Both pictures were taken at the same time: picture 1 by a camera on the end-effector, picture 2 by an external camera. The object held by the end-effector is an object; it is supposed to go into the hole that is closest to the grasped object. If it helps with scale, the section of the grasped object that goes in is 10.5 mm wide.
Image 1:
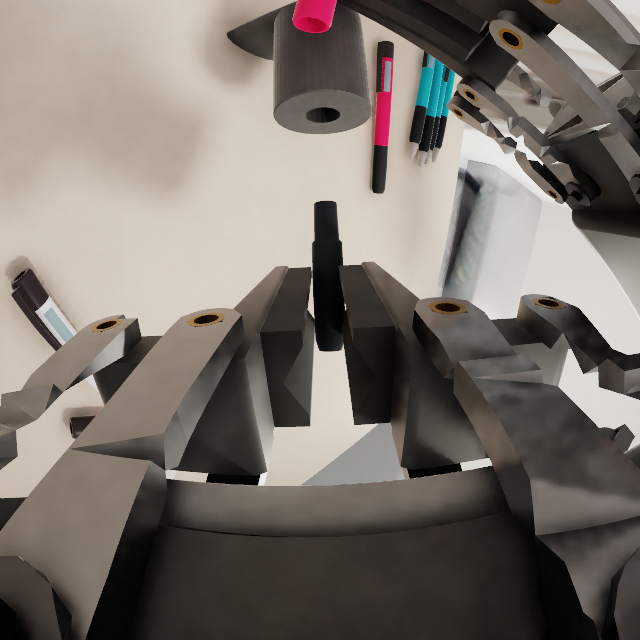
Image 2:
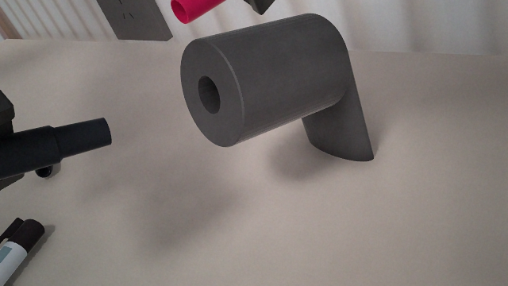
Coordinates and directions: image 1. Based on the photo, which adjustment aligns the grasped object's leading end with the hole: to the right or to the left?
Right

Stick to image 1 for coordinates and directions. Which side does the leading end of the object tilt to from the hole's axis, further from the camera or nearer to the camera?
Further

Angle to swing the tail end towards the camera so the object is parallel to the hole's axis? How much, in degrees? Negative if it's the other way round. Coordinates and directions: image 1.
-5
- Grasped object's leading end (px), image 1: [325, 203]
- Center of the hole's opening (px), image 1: [322, 115]
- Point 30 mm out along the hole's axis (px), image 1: [326, 190]
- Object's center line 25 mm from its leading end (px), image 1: [328, 274]
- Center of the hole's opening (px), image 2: [208, 95]
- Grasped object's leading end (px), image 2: [106, 131]
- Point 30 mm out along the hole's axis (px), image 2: [121, 123]
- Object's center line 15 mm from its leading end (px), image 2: [50, 145]
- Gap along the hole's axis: 34.6 mm
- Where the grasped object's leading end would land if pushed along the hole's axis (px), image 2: [209, 97]
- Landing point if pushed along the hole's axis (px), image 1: [321, 116]
